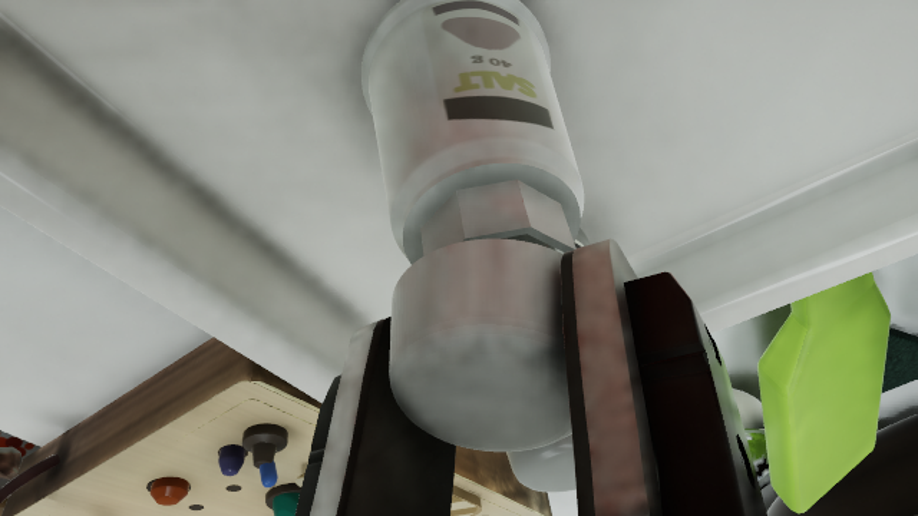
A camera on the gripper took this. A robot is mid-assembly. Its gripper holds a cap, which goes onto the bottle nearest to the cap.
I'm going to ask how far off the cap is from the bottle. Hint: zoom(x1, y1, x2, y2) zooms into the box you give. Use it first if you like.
zoom(290, 100, 680, 490)
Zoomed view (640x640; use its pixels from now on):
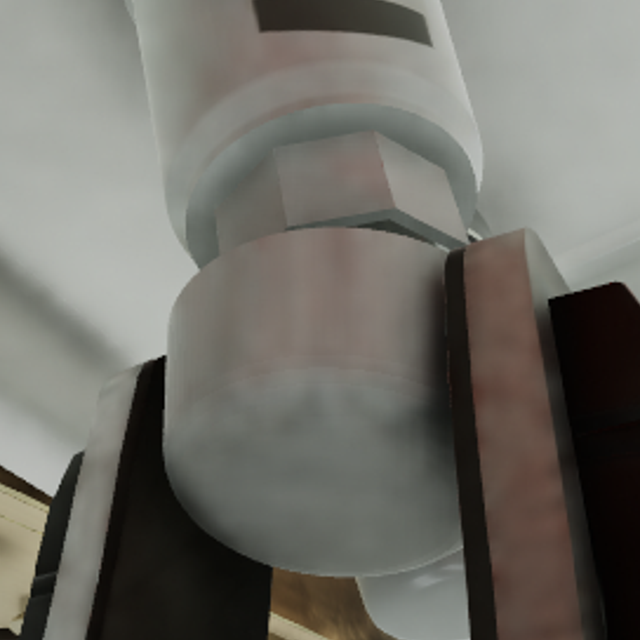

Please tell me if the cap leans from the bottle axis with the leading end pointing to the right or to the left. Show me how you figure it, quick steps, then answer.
Leading end at (341, 354)
10 mm back along its center line: (337, 445)
If it were straight, that would be at (360, 446)
The difference has a component of 22.5 px to the left
At about 11.75 px/mm, that's 22.5 / 11.75 = 1.9 mm
Its rear end leans asin(1.9 / 10) = 11° that way, so its leading end points to the right
Answer: Right

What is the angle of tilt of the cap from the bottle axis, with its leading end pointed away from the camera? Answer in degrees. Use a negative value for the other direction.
4

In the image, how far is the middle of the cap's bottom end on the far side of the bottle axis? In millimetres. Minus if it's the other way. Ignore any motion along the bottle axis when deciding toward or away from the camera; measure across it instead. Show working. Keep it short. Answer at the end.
Leading end at (341, 354), bottle at (350, 301)
Gap along the axis ≈ 9.8 mm
Pushed straight on, it lands at (324, 275)
Its miss has a component of 30.4 px nearer to the camera
Scale that way ≈ 6.47 px/mm
Offset = 30.4 / 6.47 = 4.7 mm
Answer: -4.7

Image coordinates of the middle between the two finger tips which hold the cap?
(350, 364)

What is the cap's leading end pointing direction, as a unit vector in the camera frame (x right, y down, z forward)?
[0.08, -0.71, 0.70]

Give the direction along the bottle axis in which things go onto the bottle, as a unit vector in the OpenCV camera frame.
[-0.12, -0.73, 0.68]
